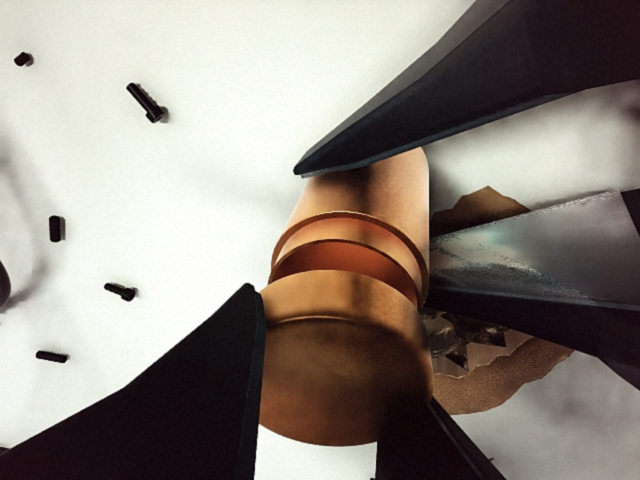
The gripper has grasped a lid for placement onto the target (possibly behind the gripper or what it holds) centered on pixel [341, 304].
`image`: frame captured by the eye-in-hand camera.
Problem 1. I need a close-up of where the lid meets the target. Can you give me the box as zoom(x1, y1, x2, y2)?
zoom(190, 160, 510, 480)
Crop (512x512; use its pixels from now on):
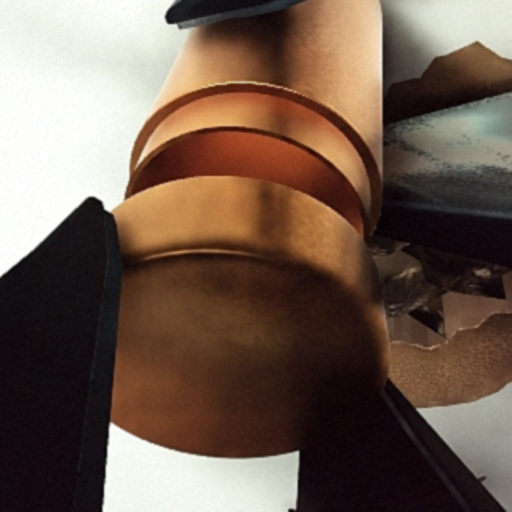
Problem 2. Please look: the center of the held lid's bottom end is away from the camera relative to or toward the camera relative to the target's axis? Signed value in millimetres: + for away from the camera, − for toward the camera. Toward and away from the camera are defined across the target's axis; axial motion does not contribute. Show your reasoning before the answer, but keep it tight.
Leading end at (227, 291), target at (242, 230)
Gap along the axis ≈ 10.0 mm
Pushed straight on, it lands at (241, 232)
Its miss has a component of 2.0 px away from the camera
Scale that way ≈ 6.11 px/mm
Offset = 2.0 / 6.11 = 0.3 mm
So: 0.3
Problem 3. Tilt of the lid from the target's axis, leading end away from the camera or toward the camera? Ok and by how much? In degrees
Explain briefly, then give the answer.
If it were straight, the lid would be seen about 47° from end-on
It's seen about 48° from end-on
Its tail end leans 48 - 47 = 1° away from the camera, so its leading end points toward the camera
So: 1° toward
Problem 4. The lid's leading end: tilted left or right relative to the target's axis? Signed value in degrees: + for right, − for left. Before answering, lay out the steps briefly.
Leading end at (227, 291)
10 mm back along its center line: (221, 366)
If it were straight, that would be at (209, 363)
The difference has a component of 12.3 px right
At about 10.02 px/mm, that's 12.3 / 10.02 = 1.2 mm
Its tail end leans asin(1.2 / 10) = 7° that way, so its leading end points left
So: -7
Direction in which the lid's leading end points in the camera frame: [0.08, -0.57, 0.82]
